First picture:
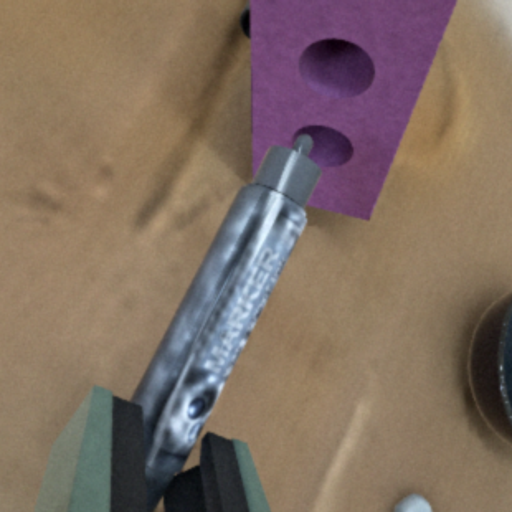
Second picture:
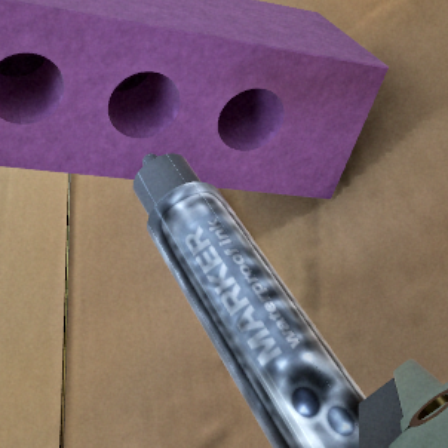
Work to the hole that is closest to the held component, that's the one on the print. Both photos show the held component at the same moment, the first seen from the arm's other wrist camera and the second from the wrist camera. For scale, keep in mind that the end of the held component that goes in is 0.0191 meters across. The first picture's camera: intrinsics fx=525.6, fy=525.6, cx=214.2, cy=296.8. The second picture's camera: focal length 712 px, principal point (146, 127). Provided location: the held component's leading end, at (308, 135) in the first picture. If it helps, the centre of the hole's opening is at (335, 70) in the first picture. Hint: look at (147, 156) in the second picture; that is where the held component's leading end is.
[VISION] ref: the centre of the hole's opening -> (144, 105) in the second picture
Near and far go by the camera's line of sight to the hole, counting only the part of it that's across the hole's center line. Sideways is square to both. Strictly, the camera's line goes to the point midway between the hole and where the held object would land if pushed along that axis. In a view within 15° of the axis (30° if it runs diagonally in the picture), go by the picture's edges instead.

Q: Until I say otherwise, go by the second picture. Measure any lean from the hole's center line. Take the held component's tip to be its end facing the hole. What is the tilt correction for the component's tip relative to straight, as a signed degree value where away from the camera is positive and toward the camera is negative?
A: +17°
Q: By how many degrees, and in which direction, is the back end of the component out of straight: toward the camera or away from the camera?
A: 17°, away from the camera
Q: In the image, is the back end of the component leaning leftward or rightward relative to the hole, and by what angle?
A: Rightward, 6°
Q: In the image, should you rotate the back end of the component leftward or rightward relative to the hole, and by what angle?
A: Leftward, 6°
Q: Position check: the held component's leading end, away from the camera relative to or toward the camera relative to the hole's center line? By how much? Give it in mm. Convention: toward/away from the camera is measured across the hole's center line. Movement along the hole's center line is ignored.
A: toward, 3 mm
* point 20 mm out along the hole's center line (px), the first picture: (317, 127)
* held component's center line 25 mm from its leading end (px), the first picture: (263, 224)
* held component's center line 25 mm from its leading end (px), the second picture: (194, 229)
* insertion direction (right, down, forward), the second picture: [-0.24, -0.48, 0.85]
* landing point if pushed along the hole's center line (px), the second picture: (123, 105)
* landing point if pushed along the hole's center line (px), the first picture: (336, 52)
